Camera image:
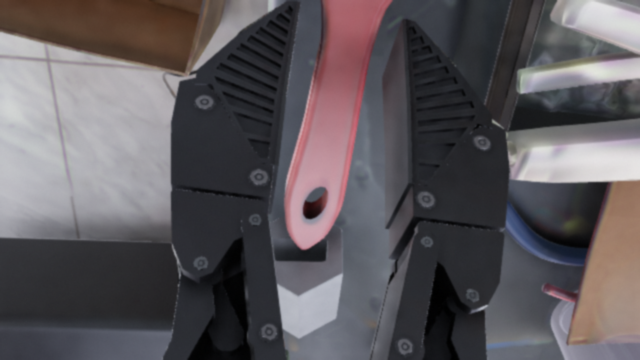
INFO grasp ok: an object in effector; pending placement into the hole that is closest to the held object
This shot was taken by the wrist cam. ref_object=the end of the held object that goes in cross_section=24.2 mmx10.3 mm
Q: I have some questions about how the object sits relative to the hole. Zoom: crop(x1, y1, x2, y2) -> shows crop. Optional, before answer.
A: crop(170, 110, 400, 340)
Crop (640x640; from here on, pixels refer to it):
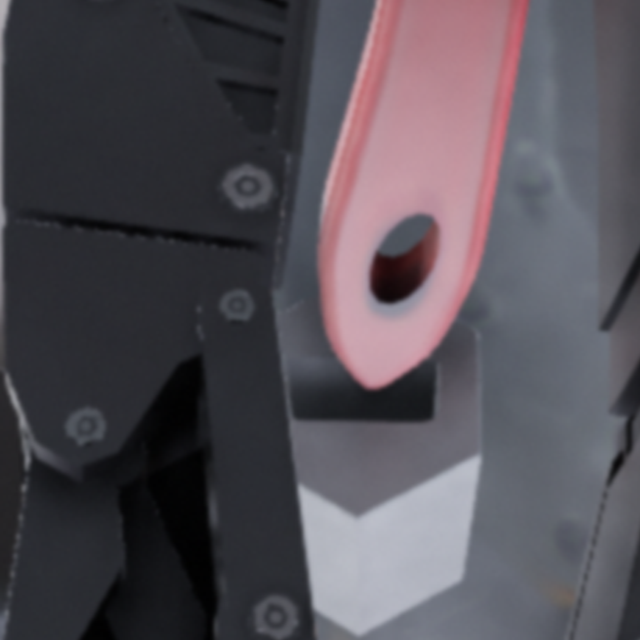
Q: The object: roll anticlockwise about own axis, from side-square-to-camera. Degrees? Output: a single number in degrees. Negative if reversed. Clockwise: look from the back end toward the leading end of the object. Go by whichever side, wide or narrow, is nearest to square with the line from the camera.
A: 6.4
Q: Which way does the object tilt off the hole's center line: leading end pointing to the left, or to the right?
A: left
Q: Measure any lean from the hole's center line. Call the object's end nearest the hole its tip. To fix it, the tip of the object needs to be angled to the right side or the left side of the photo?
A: It needs to be angled to the right side.
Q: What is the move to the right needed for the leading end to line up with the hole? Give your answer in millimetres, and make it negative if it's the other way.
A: -2
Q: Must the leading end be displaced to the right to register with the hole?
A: no
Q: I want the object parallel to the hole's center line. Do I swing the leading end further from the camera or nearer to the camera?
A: further
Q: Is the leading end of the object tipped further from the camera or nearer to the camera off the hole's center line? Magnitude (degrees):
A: nearer, 15.5°
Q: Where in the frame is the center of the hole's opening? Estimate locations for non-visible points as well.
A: [361, 389]
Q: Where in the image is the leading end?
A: [371, 371]
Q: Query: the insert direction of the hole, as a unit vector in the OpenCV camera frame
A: [-0.03, 0.56, 0.83]
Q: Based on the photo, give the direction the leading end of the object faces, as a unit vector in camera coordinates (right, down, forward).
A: [-0.17, 0.75, 0.64]
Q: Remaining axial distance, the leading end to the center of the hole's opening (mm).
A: 6 mm
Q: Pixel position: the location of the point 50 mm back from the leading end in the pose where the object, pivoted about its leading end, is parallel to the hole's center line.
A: [372, 201]
